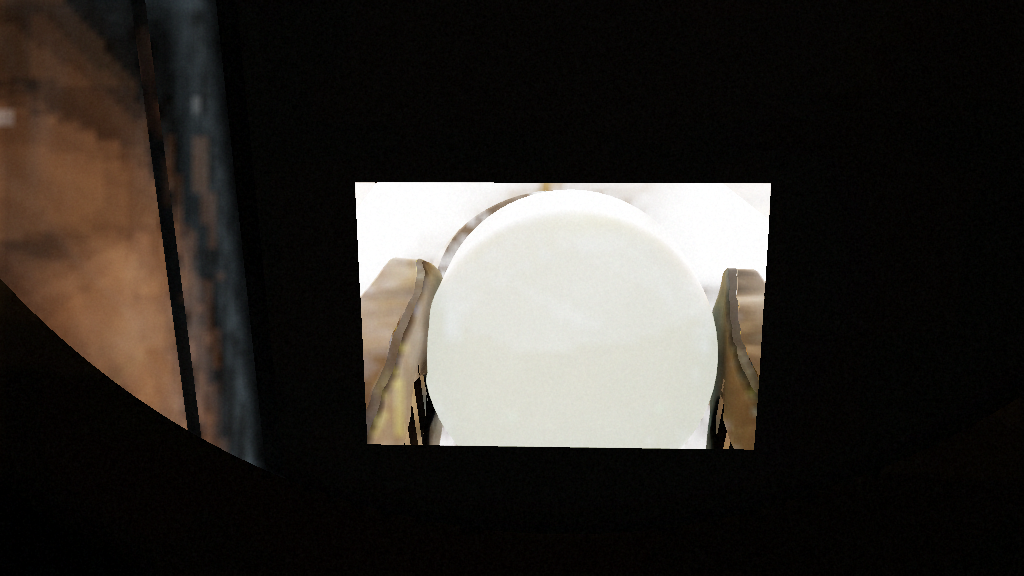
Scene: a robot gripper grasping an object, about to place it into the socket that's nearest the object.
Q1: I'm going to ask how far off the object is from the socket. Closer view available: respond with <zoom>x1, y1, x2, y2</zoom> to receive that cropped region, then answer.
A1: <zoom>340, 30, 840, 530</zoom>
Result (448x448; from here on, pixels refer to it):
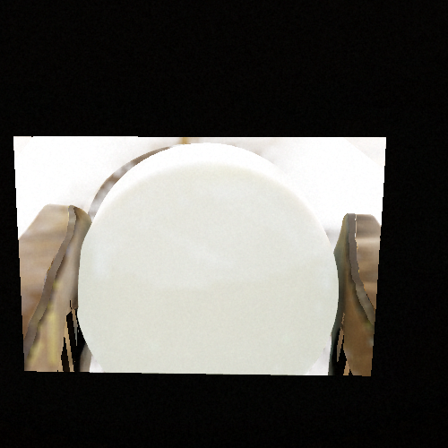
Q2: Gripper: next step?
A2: Move the object 2 mm left and 2 mm down in the image. Then guide it straight in.
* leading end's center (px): [204, 260]
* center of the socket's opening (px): [194, 270]
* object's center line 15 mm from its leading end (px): [205, 284]
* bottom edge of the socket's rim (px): [193, 392]
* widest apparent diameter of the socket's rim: 254 px
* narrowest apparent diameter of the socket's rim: 247 px
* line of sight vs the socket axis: 11.4 degrees
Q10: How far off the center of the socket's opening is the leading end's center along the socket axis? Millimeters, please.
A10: Hard to tell from nearly end-on: about 0 to 15 mm. A side view would settle it.
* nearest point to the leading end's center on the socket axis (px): [194, 272]
